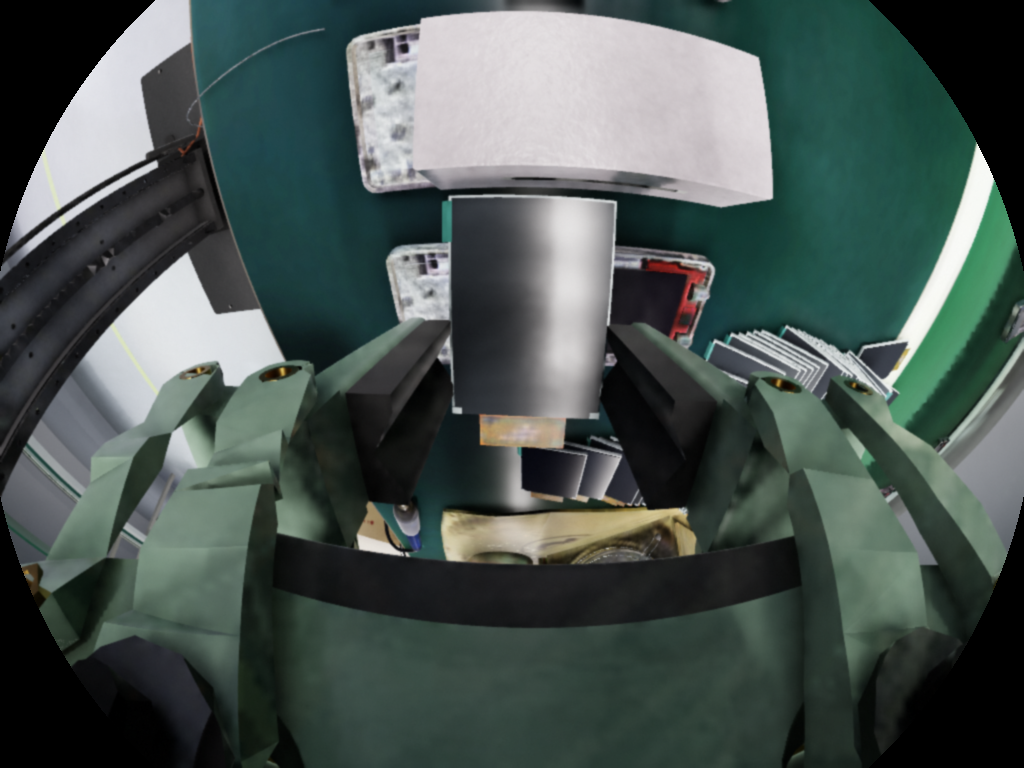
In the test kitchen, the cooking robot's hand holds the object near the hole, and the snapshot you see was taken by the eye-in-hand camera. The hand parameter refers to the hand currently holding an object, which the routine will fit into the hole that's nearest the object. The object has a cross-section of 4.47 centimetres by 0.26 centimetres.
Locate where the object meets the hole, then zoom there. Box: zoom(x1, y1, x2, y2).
zoom(210, 60, 800, 650)
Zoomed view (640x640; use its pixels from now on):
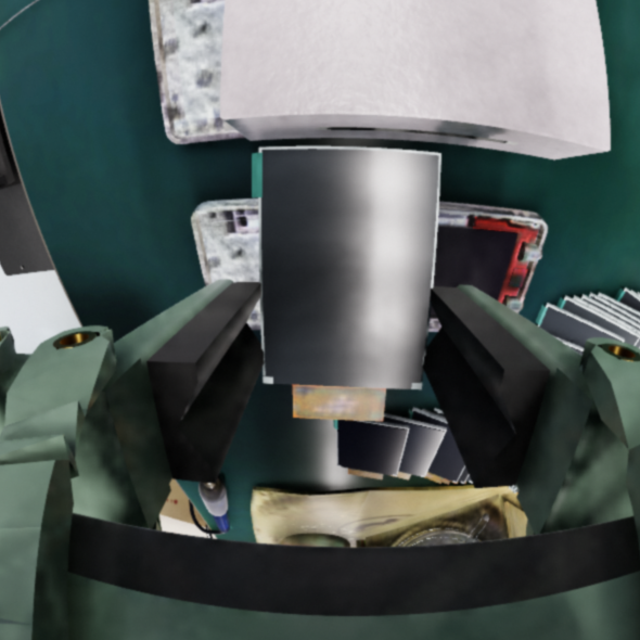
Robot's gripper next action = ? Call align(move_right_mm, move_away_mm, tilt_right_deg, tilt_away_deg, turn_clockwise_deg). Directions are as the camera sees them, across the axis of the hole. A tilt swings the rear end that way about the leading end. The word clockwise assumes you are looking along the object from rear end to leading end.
align(17.5, 3.6, 1, -1, 2)
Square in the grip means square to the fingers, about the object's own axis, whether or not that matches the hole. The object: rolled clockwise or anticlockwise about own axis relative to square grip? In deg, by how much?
Anticlockwise, 2°
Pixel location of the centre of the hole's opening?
x=420, y=131
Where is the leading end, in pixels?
x=346, y=145
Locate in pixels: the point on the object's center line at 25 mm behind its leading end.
x=344, y=249
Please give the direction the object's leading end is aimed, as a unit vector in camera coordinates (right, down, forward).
[0.01, -0.93, -0.36]
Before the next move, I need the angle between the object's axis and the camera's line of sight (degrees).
81°
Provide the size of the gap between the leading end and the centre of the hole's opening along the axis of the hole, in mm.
5 mm
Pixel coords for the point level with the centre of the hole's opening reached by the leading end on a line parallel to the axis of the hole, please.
x=345, y=127
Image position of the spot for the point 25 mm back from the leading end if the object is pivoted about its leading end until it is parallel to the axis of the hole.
x=345, y=250
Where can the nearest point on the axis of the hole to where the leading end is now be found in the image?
x=420, y=150
